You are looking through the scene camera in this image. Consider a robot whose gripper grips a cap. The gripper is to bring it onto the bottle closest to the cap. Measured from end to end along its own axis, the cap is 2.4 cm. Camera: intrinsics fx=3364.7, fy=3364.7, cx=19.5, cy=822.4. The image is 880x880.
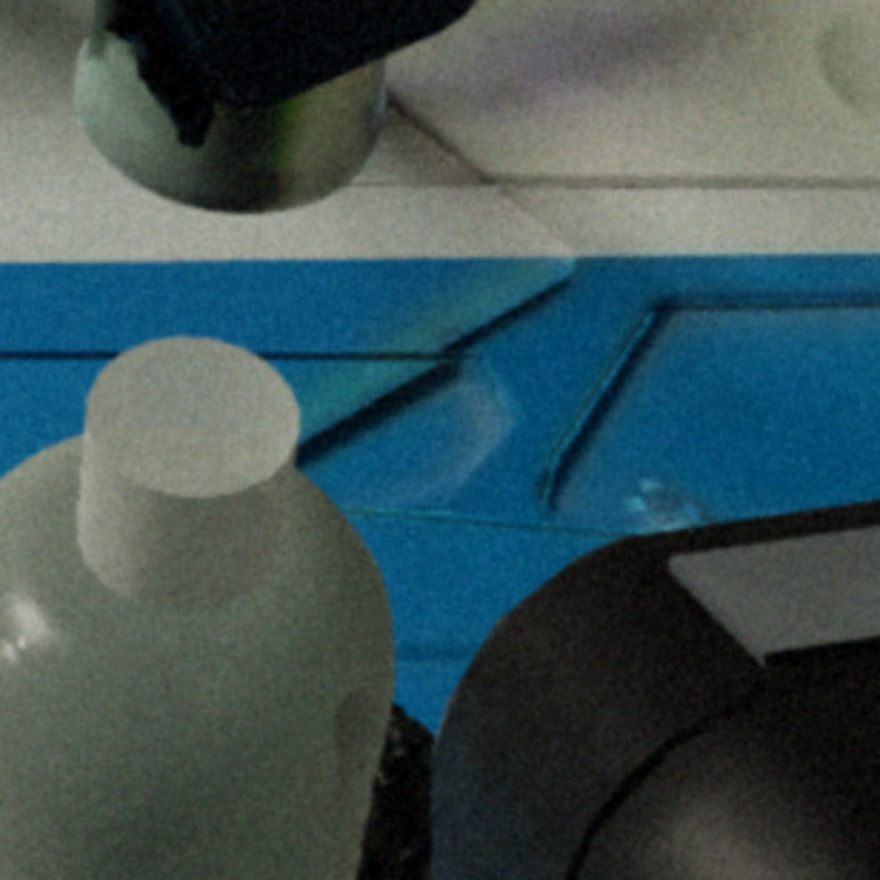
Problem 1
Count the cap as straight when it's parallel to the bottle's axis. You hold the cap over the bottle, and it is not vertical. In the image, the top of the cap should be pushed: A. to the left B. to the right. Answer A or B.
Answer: A
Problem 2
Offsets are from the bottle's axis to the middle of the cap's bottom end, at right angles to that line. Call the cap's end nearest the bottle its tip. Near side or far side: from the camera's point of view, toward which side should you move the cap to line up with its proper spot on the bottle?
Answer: Near side
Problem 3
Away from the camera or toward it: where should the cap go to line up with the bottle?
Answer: Toward it
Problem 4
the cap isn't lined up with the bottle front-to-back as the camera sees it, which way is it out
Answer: back, away from the camera
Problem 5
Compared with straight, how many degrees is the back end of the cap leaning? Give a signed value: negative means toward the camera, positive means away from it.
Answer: +3°
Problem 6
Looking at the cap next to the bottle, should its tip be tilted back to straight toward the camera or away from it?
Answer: Its tip should be tilted back away from the camera.
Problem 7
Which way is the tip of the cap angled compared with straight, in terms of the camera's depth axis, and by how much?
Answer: Toward the camera, 3°
